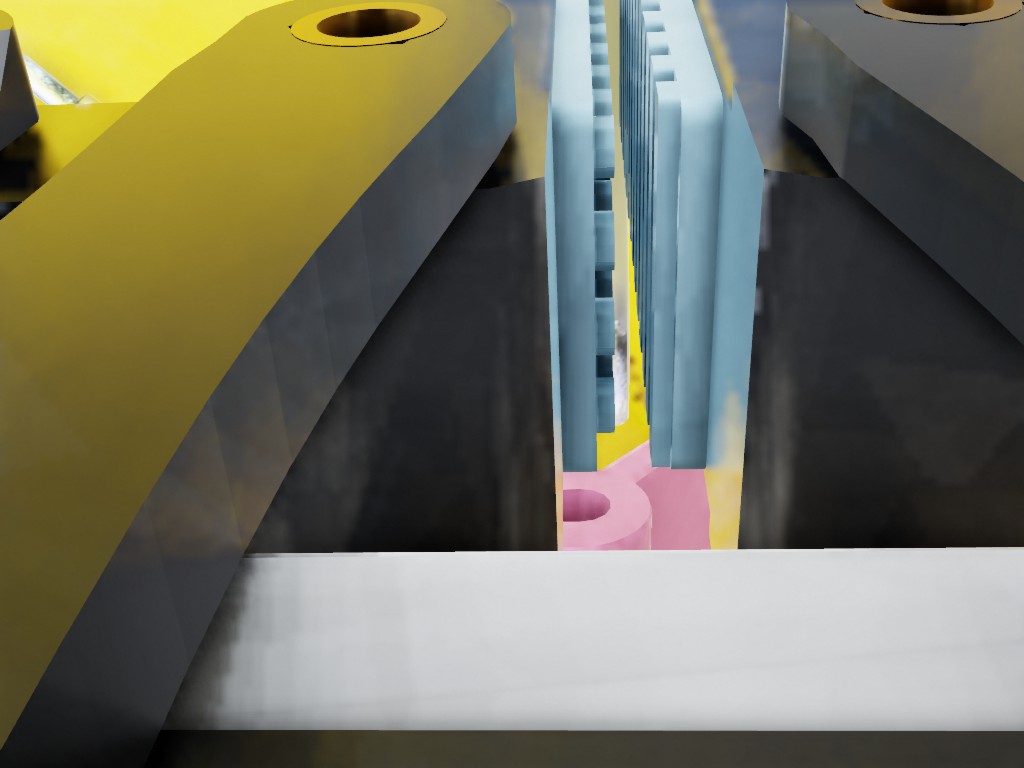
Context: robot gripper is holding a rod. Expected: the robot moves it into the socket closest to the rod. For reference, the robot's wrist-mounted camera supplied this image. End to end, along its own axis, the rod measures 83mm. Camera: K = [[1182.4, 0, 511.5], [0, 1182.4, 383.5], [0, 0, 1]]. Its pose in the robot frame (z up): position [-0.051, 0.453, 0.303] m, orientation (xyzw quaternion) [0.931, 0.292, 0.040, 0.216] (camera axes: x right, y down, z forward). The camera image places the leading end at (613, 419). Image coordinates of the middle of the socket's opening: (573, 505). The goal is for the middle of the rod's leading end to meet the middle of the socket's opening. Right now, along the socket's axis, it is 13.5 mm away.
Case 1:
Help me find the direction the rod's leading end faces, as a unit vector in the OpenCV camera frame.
[0.04, 0.84, 0.54]
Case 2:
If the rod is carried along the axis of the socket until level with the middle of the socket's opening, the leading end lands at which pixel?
(612, 519)
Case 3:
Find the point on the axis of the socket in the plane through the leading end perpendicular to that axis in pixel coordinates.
(572, 406)
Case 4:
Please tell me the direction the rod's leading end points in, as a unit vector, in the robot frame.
[0.58, -0.80, -0.13]
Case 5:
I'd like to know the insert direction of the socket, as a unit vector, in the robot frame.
[0.58, -0.81, 0.00]
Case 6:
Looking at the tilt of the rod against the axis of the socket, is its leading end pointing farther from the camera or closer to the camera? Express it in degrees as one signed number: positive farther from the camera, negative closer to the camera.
7
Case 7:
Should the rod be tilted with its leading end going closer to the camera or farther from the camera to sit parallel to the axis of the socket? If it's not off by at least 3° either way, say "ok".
Closer
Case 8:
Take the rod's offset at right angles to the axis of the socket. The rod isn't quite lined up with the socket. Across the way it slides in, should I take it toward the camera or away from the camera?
away
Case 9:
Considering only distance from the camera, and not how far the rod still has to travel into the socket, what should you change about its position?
Move it farther from the camera
